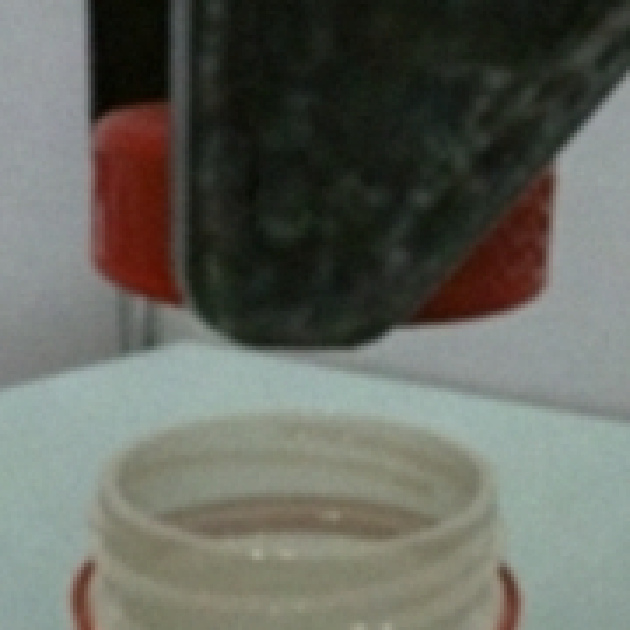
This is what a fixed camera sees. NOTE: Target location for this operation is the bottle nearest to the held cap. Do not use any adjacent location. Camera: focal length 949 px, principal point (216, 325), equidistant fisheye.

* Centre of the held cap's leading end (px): (320, 255)
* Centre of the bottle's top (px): (298, 468)
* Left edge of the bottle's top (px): (99, 463)
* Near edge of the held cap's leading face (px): (320, 329)
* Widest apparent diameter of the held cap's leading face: 458 px
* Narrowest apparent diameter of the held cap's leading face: 119 px
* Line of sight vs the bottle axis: 69 degrees
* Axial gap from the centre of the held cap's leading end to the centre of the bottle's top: 17 mm
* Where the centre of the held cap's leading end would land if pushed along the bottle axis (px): (317, 444)
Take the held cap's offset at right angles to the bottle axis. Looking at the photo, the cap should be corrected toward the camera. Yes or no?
Yes
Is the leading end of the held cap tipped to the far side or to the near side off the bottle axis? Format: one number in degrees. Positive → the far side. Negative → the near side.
7
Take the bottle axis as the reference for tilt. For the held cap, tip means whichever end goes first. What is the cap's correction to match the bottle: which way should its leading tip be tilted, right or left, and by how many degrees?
Right, 3 degrees
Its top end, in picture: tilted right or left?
right
